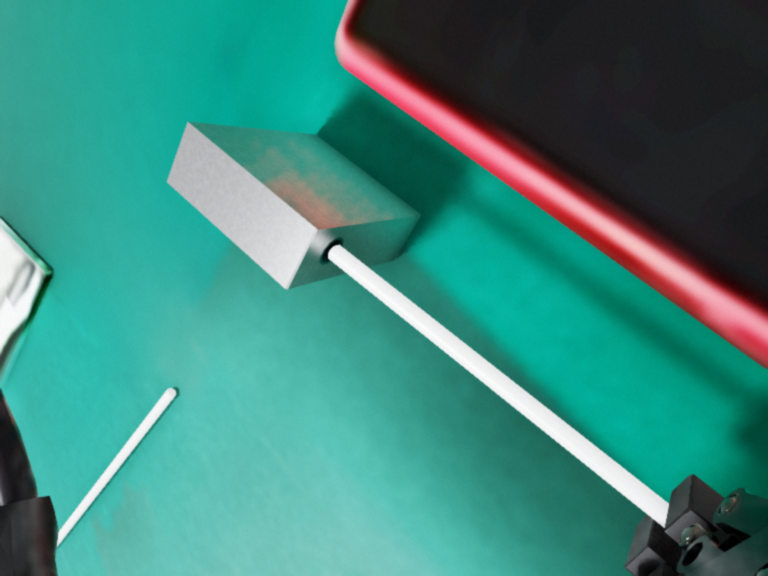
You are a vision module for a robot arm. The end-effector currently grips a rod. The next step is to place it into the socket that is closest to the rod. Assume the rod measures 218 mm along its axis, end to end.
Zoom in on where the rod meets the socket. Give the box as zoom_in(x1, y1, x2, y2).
zoom_in(270, 210, 390, 330)
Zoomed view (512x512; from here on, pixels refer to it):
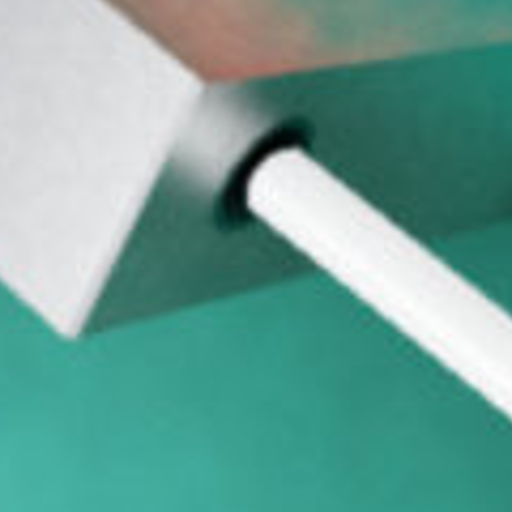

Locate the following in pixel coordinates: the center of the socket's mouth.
(263, 175)

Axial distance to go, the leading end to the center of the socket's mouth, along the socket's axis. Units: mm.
1.3 mm

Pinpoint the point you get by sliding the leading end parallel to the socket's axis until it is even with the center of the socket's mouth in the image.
(253, 161)

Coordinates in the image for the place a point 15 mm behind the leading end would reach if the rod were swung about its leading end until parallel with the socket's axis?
(443, 321)

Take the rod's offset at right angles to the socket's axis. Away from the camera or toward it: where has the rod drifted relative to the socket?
Toward it

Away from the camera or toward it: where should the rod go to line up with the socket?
Away from it

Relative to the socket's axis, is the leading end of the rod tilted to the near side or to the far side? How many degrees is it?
Near side, 1°

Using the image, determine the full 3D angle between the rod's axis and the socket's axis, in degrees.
2°
